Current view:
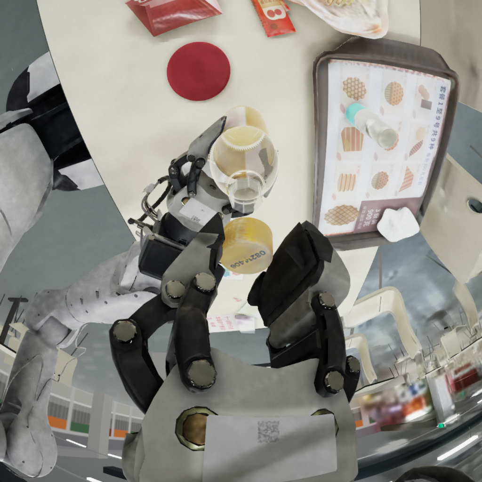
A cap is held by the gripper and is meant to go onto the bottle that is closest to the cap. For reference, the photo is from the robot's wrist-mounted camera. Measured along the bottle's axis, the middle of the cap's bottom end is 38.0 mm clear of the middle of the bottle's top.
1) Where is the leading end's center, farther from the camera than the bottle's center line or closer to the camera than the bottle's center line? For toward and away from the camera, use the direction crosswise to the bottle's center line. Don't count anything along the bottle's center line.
closer
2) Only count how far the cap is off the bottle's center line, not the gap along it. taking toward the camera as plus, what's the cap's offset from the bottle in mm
+2.7 mm
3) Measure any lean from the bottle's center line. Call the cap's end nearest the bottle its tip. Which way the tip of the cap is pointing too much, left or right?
It points too much to the right.
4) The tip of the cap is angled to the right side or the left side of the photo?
It is angled to the right side.
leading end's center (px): [246, 236]
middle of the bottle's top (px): [246, 200]
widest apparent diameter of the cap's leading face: 51 px
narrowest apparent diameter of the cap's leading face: 36 px
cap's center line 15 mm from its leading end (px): [245, 256]
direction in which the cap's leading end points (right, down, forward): [0.05, -0.72, 0.69]
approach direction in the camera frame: [-0.02, -0.72, 0.70]
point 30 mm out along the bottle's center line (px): [247, 229]
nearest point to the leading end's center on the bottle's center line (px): [248, 239]
